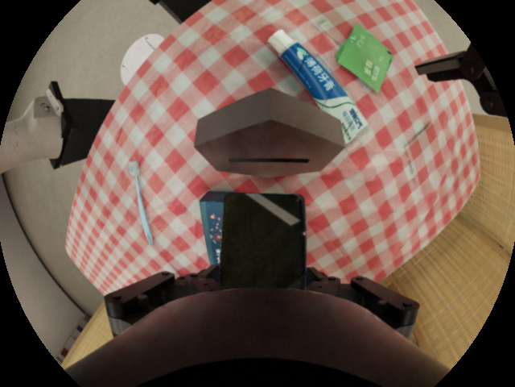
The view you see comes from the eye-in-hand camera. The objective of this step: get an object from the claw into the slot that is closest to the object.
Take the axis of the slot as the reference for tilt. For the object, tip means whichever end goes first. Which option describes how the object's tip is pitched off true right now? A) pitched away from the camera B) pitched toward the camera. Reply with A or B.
A

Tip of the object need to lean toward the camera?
Yes

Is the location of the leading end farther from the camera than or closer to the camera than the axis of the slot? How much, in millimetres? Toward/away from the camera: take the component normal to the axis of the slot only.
Unclear from this view: probably between 4 mm closer and 9 mm farther. A closer look or another angle would help.

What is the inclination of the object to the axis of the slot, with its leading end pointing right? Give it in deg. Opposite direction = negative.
0

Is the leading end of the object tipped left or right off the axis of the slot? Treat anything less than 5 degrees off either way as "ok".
ok

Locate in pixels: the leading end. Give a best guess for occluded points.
(264, 193)

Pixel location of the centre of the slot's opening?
(269, 160)

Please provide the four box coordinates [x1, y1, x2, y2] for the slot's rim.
[228, 158, 310, 162]

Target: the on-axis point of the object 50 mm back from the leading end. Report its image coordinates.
(263, 247)

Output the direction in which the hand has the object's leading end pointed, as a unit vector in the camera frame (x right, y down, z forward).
[0.03, -0.93, 0.37]

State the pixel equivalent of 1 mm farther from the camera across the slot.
0.3

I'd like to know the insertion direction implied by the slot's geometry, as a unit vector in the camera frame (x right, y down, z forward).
[0.01, -0.99, 0.16]

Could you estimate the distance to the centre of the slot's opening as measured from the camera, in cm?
17.7 cm

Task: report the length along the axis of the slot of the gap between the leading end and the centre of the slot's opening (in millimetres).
33 mm

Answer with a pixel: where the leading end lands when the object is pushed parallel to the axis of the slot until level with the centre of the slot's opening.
(264, 160)
